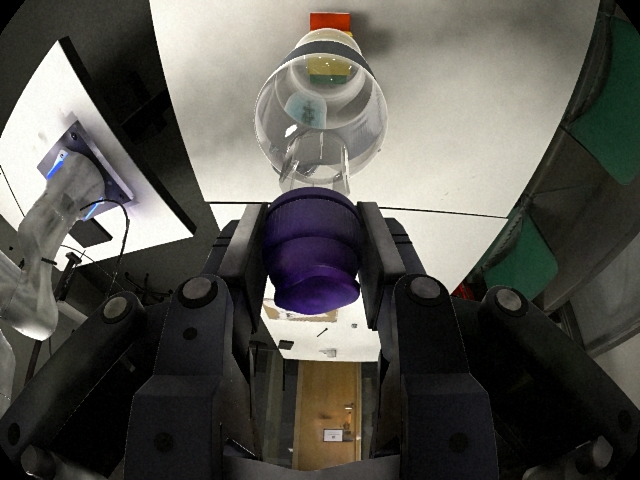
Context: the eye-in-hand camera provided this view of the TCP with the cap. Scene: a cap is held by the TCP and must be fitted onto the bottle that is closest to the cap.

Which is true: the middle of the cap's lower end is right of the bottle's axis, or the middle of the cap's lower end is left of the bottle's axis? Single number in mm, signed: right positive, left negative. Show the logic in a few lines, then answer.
Leading end at [312, 223], bottle at [314, 188]
Gap along the axis ≈ 14.9 mm
Pushed straight on, it lands at [314, 193]
Its miss has a component of 0.6 px right
Scale that way ≈ 2.68 px/mm
Offset = 0.6 / 2.68 = 0.2 mm
Answer: 0.2

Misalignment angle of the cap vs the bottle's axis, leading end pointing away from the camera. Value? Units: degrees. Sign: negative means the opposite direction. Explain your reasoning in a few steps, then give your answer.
If it were straight, the cap would be seen about 48° from end-on
It's seen about 47° from end-on
Its tail end leans 48 - 47 = 1° closer to the camera, so its leading end points farther from the camera
Answer: 1

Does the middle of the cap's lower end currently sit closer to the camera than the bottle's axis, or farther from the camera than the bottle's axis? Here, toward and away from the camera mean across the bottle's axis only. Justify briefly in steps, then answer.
Leading end at [312, 223], bottle at [314, 188]
Gap along the axis ≈ 14.9 mm
Pushed straight on, it lands at [314, 193]
Its miss has a component of 5.3 px farther from the camera
Scale that way ≈ 2.02 px/mm
Offset = 5.3 / 2.02 = 2.6 mm
Answer: farther

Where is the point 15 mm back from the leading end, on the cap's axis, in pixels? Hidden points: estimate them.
[312, 259]

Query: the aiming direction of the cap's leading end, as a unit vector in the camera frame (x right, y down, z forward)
[-0.03, -0.78, 0.63]

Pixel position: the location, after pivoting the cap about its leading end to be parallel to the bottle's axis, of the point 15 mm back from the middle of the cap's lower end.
[309, 259]
